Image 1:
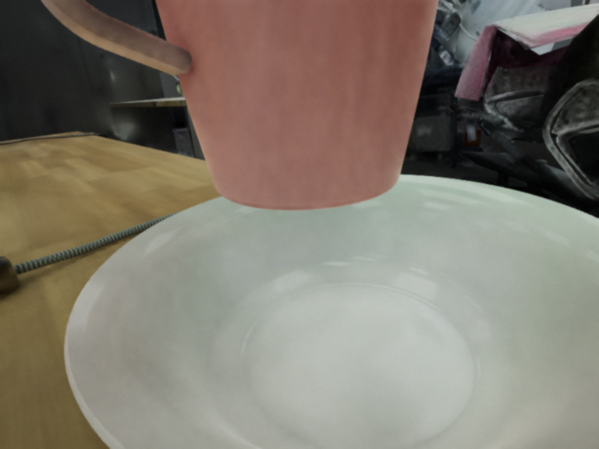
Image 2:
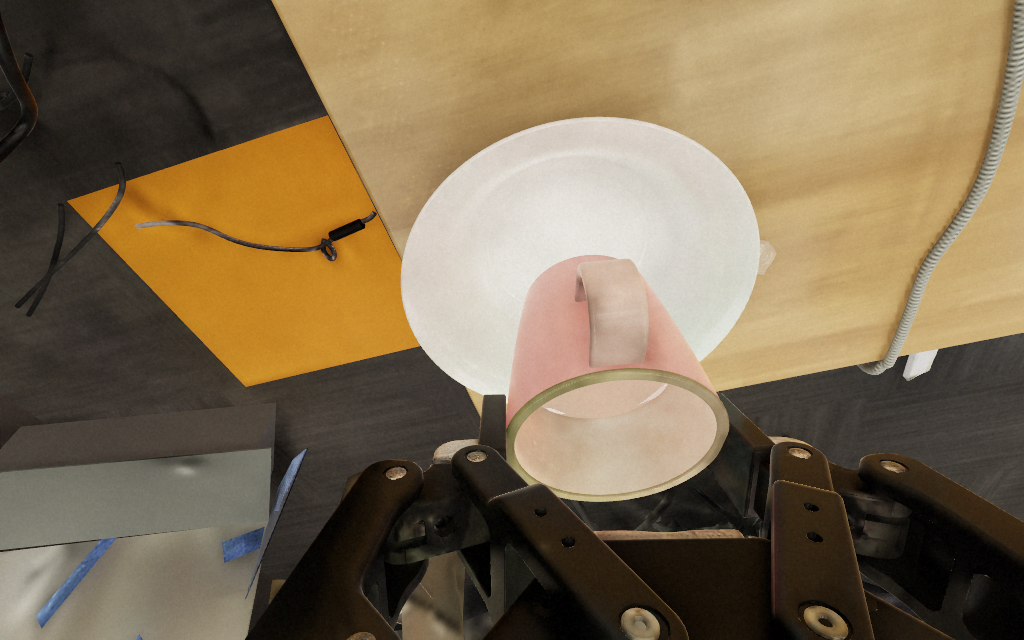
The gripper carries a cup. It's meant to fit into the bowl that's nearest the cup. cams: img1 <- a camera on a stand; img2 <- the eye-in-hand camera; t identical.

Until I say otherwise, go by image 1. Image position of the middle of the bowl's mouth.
(349, 238)
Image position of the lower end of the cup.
(306, 181)
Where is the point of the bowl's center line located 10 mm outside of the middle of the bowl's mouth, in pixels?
(348, 209)
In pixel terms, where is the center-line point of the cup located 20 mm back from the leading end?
(302, 106)
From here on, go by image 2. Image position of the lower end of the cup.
(585, 304)
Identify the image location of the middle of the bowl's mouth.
(578, 299)
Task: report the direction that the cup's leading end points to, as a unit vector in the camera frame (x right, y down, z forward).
[-0.02, -0.66, 0.75]
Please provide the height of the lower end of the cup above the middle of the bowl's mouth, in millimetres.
22
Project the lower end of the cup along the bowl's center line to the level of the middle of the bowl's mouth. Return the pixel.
(578, 272)
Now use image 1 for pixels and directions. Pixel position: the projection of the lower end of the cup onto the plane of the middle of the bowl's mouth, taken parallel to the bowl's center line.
(312, 251)
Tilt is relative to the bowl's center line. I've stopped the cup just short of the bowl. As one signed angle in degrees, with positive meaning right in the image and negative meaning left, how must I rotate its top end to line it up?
-2°
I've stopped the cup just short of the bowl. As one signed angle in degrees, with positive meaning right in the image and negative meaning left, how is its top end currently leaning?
2°
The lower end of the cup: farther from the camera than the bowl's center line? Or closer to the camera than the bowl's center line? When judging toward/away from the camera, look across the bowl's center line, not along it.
Closer
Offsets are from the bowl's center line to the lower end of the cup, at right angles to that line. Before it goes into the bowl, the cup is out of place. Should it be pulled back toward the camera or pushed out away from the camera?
Pushed out
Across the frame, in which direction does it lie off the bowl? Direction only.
left
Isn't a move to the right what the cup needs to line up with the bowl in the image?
Yes
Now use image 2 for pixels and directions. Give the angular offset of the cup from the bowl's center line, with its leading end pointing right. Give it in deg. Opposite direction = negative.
+1
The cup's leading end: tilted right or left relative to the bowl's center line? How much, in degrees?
1 deg right
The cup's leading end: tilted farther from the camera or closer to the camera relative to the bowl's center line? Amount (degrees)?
1 deg closer
